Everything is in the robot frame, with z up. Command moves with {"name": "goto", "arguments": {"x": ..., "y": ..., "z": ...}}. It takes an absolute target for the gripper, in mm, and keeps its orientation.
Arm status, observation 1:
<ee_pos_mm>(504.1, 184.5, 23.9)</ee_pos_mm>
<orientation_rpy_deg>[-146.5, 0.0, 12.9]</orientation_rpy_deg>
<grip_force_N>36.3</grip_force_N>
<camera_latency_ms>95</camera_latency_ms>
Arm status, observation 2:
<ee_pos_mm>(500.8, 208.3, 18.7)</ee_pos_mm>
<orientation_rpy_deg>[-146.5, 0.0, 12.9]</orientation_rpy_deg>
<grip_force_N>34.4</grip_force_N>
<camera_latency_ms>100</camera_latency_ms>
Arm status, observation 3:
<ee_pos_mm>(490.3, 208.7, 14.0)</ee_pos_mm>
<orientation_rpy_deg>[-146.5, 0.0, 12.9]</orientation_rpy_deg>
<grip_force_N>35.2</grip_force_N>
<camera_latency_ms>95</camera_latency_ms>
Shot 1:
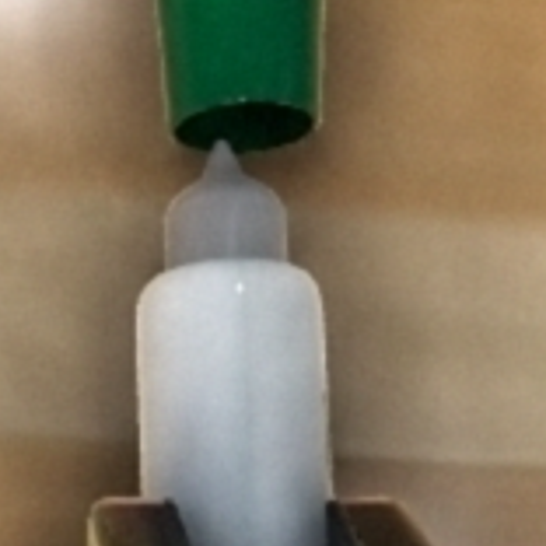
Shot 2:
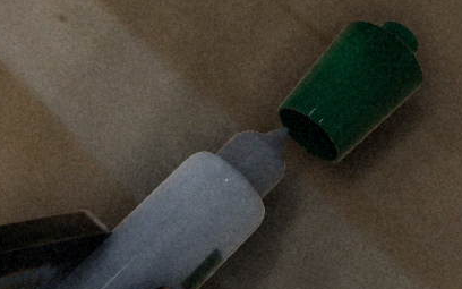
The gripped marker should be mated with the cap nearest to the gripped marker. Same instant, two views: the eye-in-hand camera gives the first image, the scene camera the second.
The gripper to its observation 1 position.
{"name": "goto", "arguments": {"x": 504.1, "y": 184.5, "z": 23.9}}
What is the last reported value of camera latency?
95 ms
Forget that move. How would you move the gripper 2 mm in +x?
{"name": "goto", "arguments": {"x": 492.3, "y": 208.7, "z": 14.0}}
